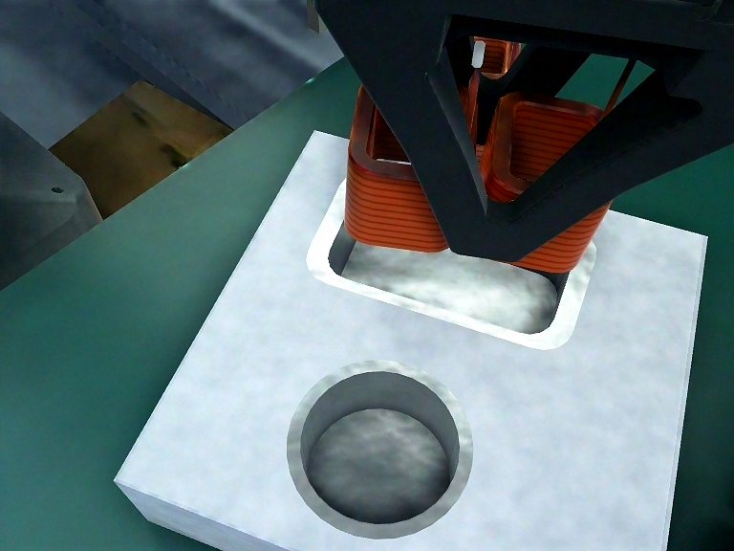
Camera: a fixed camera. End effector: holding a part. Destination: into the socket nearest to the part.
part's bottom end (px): (465, 207)
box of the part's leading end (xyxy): [344, 148, 581, 274]
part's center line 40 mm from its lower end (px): (505, 63)
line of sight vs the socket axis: 37 degrees
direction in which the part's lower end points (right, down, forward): [-0.07, 0.58, 0.81]
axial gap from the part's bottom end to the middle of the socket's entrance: 12.2 mm
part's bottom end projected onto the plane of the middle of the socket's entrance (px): (459, 239)
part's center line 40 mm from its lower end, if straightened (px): (490, 66)
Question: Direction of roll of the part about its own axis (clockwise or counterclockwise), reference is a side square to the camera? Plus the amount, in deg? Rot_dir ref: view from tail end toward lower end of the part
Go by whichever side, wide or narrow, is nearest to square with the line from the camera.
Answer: counterclockwise, 8 degrees
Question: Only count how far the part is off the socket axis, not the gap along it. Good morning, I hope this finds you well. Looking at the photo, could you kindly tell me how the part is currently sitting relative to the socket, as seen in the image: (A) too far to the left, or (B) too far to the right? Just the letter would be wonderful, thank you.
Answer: B
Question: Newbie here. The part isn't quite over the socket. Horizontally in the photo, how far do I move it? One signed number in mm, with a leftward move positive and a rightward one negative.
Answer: +1.3 mm
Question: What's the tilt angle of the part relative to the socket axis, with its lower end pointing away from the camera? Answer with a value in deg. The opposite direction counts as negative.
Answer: -2
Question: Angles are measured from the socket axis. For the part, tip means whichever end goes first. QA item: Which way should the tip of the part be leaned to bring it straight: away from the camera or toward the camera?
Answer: The tip should be leaned 2° away from the camera.
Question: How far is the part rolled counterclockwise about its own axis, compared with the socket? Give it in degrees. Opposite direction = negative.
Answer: 13
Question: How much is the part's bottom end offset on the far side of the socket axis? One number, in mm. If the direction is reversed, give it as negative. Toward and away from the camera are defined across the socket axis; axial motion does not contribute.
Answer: 3.9
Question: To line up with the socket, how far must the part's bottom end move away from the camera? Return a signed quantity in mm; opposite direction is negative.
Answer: -3.9
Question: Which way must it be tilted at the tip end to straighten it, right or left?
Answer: right
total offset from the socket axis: 4.1 mm
